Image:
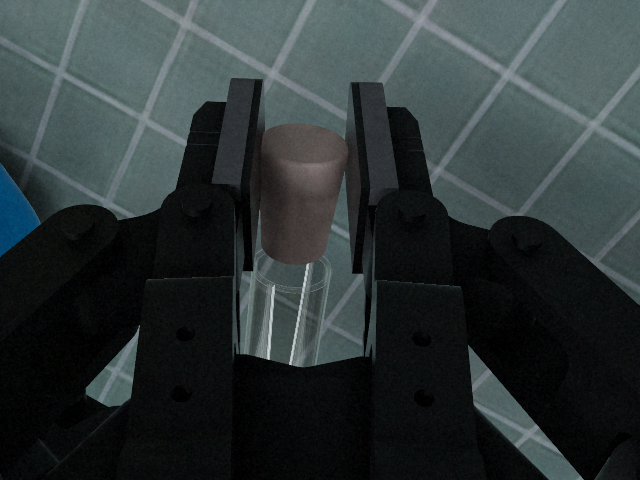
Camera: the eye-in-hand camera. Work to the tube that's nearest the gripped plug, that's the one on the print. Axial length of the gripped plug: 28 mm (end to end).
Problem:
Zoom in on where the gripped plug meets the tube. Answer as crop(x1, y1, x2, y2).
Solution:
crop(210, 100, 420, 310)
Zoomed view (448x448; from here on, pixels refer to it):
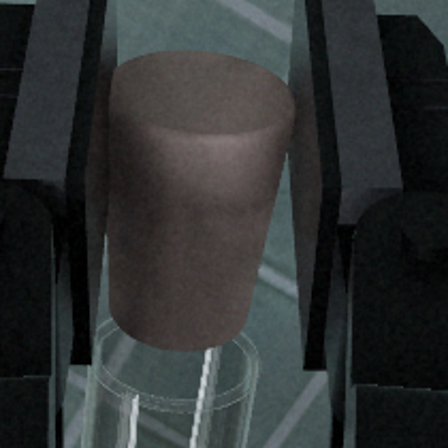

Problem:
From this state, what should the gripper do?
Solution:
Tilt the gripped plug's back end 3° away from the camera, pivoting on its leading end. Move the gripped plug 1.7 mm towards the camera. Then guide it straight in.
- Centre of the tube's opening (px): [174, 353]
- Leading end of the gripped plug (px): [177, 312]
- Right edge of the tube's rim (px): [249, 362]
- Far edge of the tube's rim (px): [179, 312]
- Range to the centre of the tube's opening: 16.9 cm
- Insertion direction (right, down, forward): [-0.12, 0.84, 0.52]
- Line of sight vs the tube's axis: 56°
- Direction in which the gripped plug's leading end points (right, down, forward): [-0.11, 0.82, 0.57]
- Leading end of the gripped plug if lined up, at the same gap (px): [178, 321]
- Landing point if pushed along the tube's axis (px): [174, 344]
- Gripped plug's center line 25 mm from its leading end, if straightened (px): [203, 108]
